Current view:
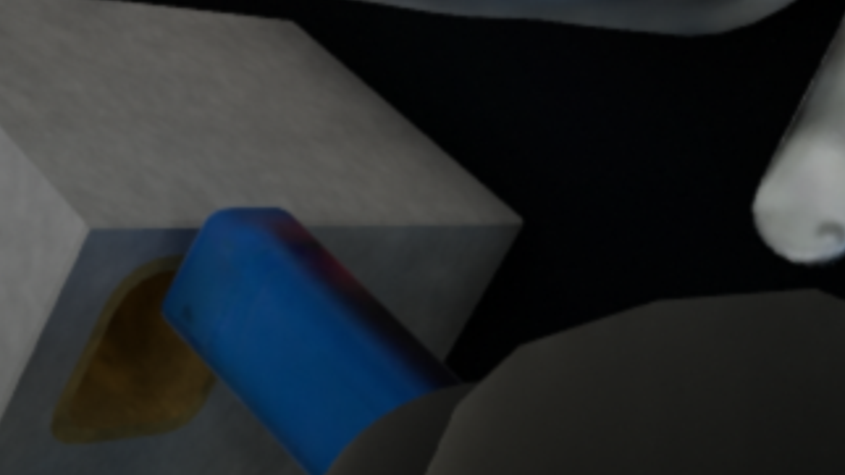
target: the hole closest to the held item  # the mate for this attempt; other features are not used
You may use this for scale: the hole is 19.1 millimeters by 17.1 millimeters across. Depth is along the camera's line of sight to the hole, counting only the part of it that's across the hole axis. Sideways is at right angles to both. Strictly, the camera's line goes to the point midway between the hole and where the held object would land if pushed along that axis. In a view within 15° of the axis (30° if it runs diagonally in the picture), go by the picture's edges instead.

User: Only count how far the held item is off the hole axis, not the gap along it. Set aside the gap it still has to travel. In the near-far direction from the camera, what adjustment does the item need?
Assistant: Move it farther from the camera.

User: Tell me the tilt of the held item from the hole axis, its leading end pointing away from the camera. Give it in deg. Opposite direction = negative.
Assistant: 0.7

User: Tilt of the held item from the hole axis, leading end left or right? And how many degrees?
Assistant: Left, 0.6°

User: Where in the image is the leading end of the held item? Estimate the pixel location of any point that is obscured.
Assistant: [214, 254]

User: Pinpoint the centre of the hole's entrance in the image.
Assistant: [161, 349]

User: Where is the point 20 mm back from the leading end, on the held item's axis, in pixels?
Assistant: [347, 391]

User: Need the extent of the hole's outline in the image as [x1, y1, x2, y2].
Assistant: [68, 268, 255, 428]

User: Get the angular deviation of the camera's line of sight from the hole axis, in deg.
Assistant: 56.8°

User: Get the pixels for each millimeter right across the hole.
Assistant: 10.5

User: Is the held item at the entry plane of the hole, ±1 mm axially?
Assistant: Yes

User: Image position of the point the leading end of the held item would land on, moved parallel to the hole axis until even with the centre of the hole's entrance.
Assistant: [209, 250]
